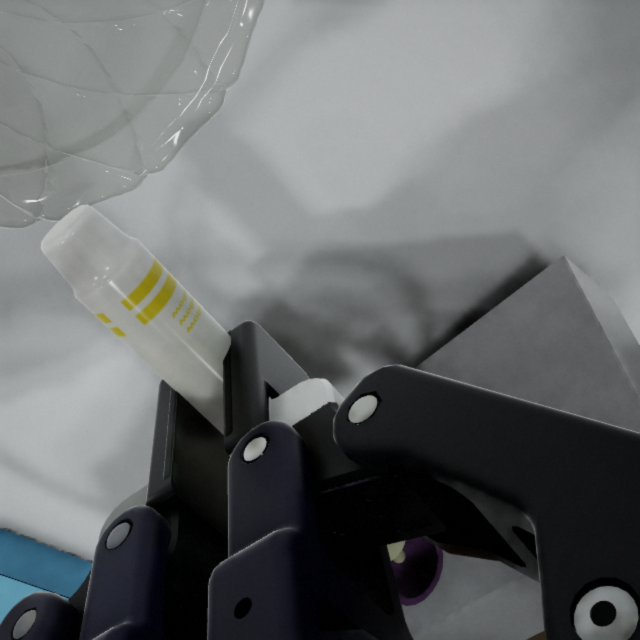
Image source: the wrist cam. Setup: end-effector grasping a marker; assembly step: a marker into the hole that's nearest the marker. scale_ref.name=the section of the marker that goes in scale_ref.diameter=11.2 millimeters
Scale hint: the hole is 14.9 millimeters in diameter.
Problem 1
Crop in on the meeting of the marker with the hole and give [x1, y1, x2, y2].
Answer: [330, 490, 470, 630]
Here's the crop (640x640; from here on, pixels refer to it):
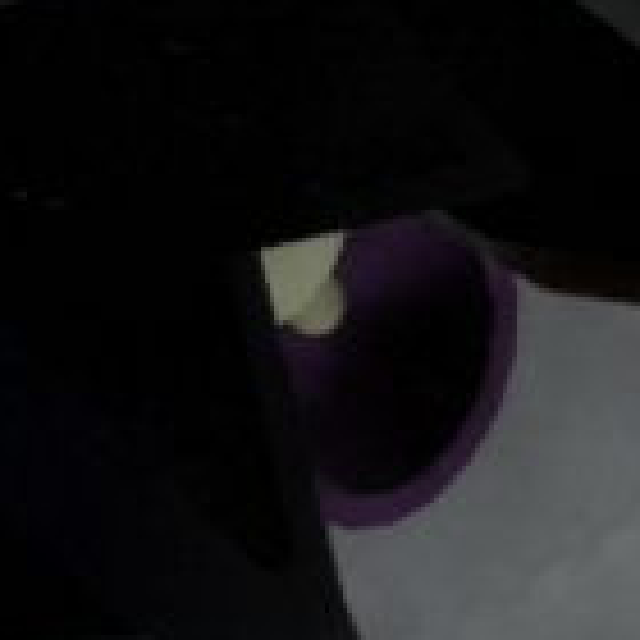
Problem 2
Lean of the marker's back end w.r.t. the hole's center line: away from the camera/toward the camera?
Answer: Toward
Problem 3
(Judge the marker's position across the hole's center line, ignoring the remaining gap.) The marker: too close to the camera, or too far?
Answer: Too far
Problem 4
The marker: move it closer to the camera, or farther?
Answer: Closer
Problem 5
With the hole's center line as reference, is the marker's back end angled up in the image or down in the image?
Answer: Up
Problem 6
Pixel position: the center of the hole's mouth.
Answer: (383,349)
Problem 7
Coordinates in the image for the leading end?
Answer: (330,318)
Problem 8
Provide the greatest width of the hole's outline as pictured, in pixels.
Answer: 293
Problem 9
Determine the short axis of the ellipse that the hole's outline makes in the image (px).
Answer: 201
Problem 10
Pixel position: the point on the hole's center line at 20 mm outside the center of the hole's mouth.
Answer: (110,223)
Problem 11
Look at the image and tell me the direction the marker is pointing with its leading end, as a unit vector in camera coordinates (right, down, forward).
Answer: [0.57, 0.66, 0.48]
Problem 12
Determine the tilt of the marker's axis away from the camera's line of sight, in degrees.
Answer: 44
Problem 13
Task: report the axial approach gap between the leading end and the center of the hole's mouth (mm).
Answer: 1
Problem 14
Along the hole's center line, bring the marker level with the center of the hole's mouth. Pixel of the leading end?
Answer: (347,326)
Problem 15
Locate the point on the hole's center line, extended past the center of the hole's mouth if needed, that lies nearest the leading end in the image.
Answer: (365,341)
